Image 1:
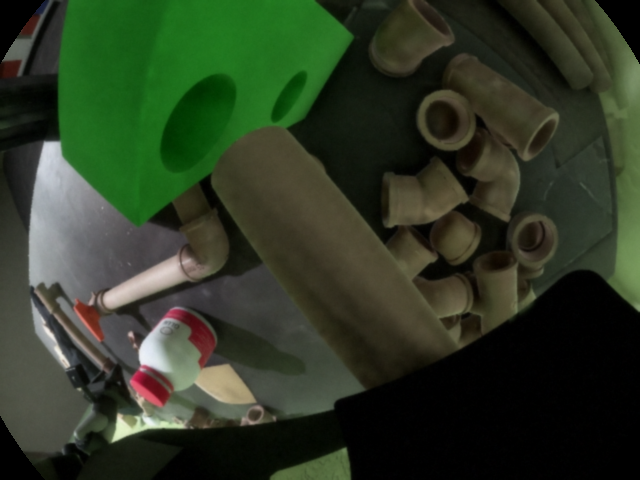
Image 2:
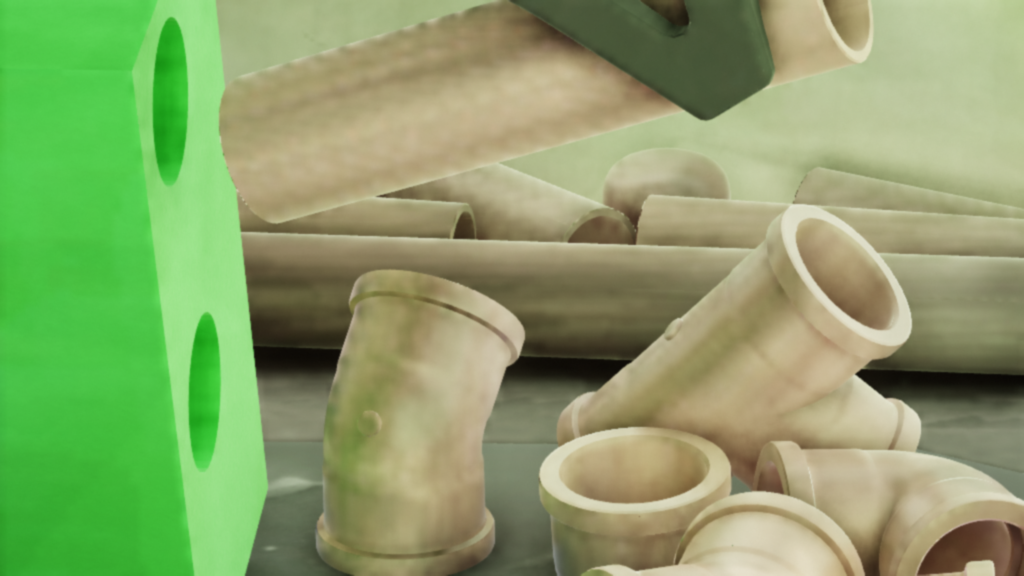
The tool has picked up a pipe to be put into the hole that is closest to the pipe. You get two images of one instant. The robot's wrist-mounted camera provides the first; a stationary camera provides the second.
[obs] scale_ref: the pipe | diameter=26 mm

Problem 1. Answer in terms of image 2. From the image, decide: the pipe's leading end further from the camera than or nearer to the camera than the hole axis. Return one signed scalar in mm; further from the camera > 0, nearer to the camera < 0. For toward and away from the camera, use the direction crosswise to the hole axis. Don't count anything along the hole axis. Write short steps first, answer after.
Image 2: leading end at [258, 150], hole at [170, 102]
Image 1: leading end at [252, 161], hole at [201, 124]
Let g be the gap along the axis, d the offset away from image 2's camera, and s the offset downward in image 2
s ≈ 8.0 mm
In image 2 it looks 15.1 mm out along the axis: 0.98 g + 0.21 d = 15.1
In image 1 it looks 1.5 mm across the axis (down is positive): -1.0 d + 0.02 s = 1.5
Solving: g = 15.7 mm, d = -1.3 mm
Answer: -1.3

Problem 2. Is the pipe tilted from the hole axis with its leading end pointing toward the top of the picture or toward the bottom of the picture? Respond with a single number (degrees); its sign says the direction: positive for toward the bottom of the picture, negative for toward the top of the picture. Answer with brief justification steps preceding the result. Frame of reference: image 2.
Leading end at [258, 150]
50 mm back along its center line: [514, 76]
If it were straight, that would be at [547, 155]
The difference has a component of 77.9 px toward the top of the picture
At about 5.95 px/mm, that's 77.9 / 5.95 = 13.1 mm
Its rear end leans asin(13.1 / 50) = 15° that way, so its leading end points toward the bottom of the picture
Answer: 15

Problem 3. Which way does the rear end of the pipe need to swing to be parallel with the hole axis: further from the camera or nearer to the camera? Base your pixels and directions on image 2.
further

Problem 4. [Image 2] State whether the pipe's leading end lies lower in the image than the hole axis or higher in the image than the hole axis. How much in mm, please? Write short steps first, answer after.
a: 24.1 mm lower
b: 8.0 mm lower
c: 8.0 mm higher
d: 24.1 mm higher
Leading end at [258, 150], hole at [170, 102]
Gap along the axis ≈ 15.7 mm
Pushed straight in, it lands at [168, 148]
Its miss has a component of 46.2 px toward the bottom of the picture
Scale that way ≈ 5.81 px/mm
Offset = 46.2 / 5.81 = 8.0 mm
Answer: b
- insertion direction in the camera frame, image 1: [-0.83, -0.54, -0.12]
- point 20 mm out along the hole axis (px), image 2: [285, 104]
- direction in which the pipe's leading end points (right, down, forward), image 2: [-0.88, 0.23, 0.41]
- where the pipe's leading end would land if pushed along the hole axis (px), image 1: [209, 135]

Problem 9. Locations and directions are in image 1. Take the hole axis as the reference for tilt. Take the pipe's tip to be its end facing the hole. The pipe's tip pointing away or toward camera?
away
